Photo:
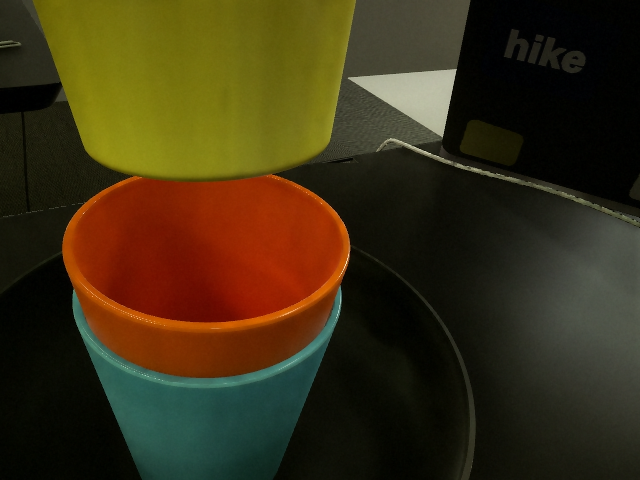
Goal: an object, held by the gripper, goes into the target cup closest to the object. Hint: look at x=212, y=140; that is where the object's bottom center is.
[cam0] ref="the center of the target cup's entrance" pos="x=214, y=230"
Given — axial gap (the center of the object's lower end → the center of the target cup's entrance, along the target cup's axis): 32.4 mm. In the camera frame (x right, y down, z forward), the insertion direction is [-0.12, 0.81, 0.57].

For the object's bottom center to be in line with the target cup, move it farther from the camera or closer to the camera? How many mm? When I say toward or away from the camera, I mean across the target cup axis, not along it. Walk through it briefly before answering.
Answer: Bottom at x=212, y=140, target cup at x=214, y=230
Gap along the axis ≈ 32.4 mm
Pushed straight in, it lands at x=211, y=252
Its miss has a component of 21.5 px closer to the camera
Scale that way ≈ 2.14 px/mm
Offset = 21.5 / 2.14 = 10.0 mm
Final answer: 10.0 mm farther
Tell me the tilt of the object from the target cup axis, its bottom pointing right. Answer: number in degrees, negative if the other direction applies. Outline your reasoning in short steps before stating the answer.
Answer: Bottom at x=212, y=140
20 mm back along its center line: x=205, y=50
If it were straight, that would be at x=212, y=53
The difference has a component of 7.1 px left
At about 4.8 px/mm, that's 7.1 / 4.8 = 1.5 mm
Its upper end leans asin(1.5 / 20) = 4° that way, so its bottom points right
Final answer: 4
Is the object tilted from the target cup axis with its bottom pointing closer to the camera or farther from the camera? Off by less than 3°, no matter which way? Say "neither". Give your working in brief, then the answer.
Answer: If it were straight, the object would be seen about 64° from end-on
It's seen about 72° from end-on
Its upper end leans 72 - 64 = 8° farther from the camera, so its bottom points closer to the camera
Final answer: Closer
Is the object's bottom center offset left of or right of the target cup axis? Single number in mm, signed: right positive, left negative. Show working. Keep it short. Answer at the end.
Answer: Bottom at x=212, y=140, target cup at x=214, y=230
Gap along the axis ≈ 32.4 mm
Pushed straight in, it lands at x=211, y=252
Its miss has a component of 2.6 px left
Scale that way ≈ 3.72 px/mm
Offset = 2.6 / 3.72 = 0.7 mm
Final answer: -0.7
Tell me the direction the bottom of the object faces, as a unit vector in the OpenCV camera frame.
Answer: [-0.03, 0.88, 0.47]
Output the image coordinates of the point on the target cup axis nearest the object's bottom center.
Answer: x=215, y=122
